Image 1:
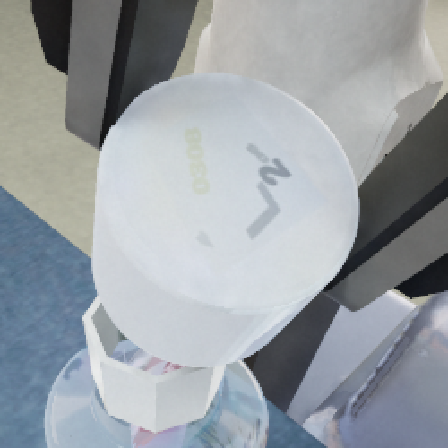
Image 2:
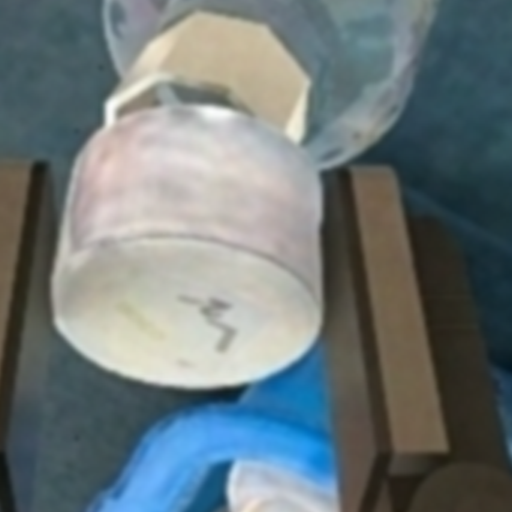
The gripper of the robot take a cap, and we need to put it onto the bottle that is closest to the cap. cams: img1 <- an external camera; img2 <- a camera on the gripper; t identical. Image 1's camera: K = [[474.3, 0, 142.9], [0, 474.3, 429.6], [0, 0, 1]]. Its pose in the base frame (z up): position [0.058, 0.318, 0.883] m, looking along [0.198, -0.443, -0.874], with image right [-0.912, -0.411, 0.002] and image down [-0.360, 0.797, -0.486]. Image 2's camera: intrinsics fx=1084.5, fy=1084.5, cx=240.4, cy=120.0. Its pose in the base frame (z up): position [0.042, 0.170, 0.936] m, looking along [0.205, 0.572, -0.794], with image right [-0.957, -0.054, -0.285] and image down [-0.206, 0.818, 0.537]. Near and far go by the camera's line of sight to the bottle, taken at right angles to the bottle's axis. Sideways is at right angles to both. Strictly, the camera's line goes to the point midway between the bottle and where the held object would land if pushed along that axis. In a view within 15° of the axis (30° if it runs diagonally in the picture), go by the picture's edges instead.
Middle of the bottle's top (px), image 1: (158,318)
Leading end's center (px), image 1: (193,274)
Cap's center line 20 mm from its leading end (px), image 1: (232,188)
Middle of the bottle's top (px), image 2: (187,153)
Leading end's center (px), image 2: (198,184)
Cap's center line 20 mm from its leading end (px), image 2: (185,312)
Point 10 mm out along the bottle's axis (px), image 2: (163,194)
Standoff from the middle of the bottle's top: 9.8 mm
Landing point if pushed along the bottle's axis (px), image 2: (220,144)
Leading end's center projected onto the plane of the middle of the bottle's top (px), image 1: (188,315)
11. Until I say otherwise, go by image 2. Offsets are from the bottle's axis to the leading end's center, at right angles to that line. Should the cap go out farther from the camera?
Yes
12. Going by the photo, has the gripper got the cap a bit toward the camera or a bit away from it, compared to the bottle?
A bit toward the camera, 4.4 mm.
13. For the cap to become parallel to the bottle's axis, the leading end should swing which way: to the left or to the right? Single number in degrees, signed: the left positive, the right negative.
-18
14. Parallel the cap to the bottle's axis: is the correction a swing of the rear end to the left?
Yes
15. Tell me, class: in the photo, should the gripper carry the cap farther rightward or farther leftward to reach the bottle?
It should carry it farther leftward.
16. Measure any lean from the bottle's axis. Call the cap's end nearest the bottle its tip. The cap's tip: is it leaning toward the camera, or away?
toward
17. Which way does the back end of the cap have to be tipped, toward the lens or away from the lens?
Toward the lens
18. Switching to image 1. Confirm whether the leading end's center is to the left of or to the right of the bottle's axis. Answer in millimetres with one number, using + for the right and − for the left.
5.4
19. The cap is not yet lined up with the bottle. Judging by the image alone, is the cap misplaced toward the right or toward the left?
Toward the right
